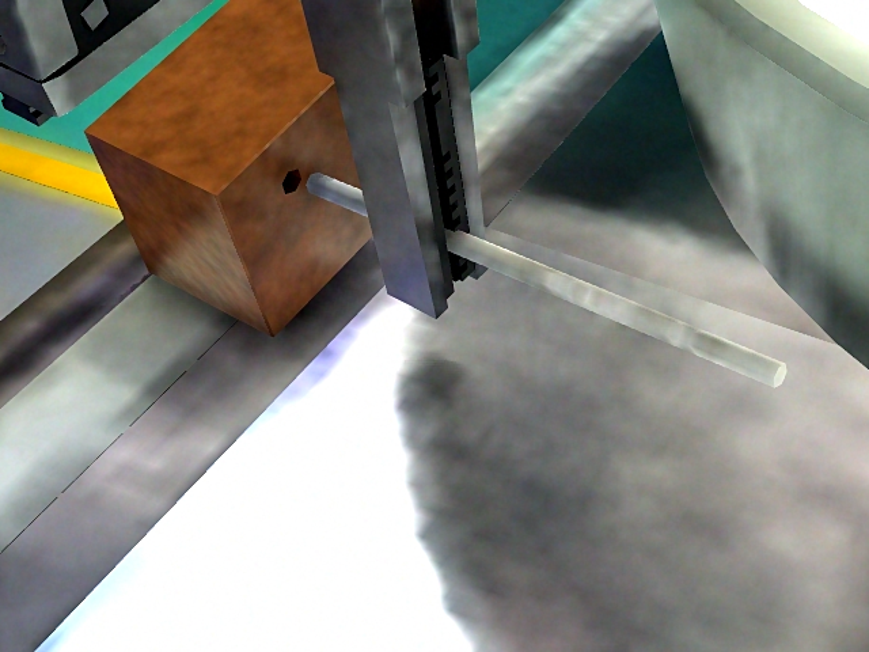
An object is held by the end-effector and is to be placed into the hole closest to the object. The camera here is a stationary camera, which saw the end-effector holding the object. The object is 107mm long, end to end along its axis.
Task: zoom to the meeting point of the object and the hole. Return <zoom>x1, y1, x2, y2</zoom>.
<zoom>270, 100, 410, 240</zoom>
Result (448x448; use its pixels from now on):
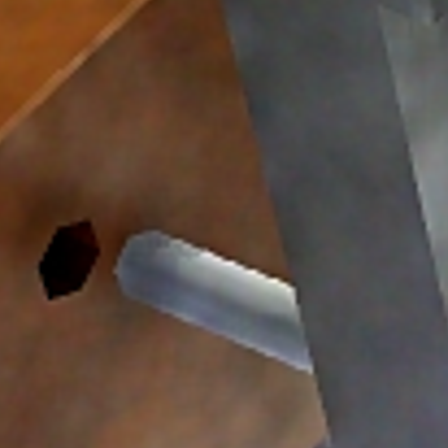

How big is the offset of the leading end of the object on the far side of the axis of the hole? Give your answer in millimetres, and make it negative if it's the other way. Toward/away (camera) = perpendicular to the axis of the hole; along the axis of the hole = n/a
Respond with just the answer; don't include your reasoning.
6.2

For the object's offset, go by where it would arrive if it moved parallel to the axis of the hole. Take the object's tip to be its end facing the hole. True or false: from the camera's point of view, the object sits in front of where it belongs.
False
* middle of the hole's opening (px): (69, 259)
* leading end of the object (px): (139, 262)
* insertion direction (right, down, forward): [-0.76, -0.38, 0.52]
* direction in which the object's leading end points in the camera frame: [-0.76, -0.34, 0.56]

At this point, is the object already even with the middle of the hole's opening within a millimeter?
yes
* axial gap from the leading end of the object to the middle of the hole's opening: 0.3 mm
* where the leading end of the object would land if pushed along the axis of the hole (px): (135, 261)
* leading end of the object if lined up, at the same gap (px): (72, 261)
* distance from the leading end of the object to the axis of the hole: 6.4 mm
